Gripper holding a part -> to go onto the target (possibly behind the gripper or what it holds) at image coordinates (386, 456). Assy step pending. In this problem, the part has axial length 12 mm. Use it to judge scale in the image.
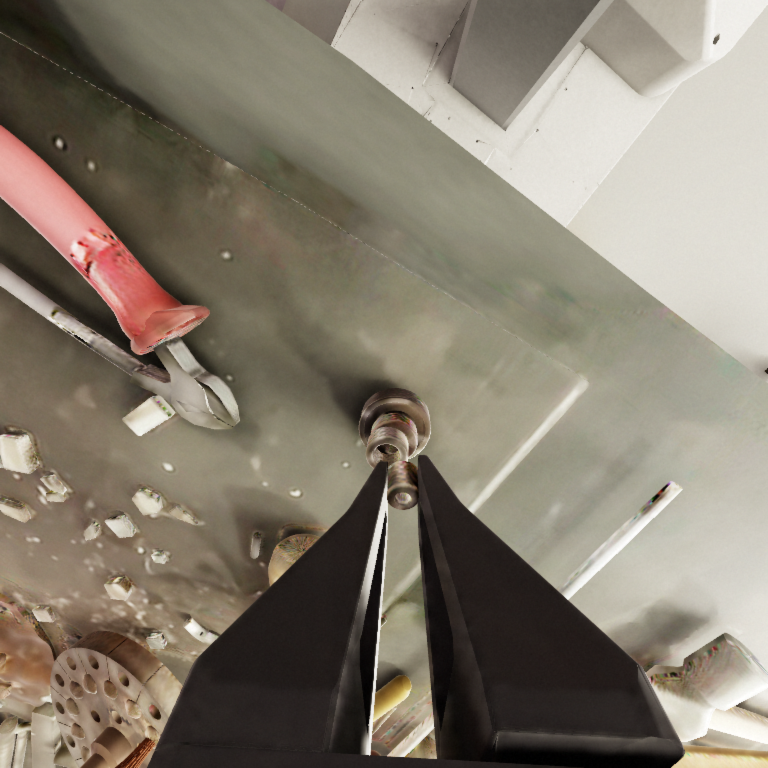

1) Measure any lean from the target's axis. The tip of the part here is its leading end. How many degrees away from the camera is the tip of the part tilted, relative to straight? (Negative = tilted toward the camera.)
-6.8°
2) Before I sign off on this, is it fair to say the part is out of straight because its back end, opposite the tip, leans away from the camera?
Yes
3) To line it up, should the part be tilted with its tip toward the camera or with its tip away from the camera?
Tilt it 6.8° with its tip away from the camera.
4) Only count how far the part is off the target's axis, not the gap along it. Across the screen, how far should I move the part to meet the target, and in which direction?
6.0 mm to the left
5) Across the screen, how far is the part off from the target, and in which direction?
6.0 mm to the right
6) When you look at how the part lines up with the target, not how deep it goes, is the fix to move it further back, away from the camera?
No
